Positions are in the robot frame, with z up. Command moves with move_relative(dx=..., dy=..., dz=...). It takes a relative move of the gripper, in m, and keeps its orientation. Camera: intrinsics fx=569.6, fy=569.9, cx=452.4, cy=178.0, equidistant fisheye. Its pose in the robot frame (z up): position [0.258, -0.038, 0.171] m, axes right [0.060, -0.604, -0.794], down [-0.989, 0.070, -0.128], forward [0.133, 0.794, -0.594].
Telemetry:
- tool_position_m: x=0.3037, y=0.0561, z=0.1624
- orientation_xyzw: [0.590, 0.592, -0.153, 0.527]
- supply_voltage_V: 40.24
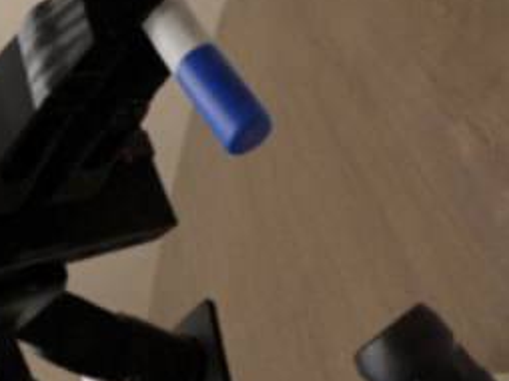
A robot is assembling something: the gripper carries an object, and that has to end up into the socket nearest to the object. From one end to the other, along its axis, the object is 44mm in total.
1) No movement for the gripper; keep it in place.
move_relative(dx=0.0000, dy=0.0000, dz=0.0000)
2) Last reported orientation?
[0.590, 0.592, -0.153, 0.527]
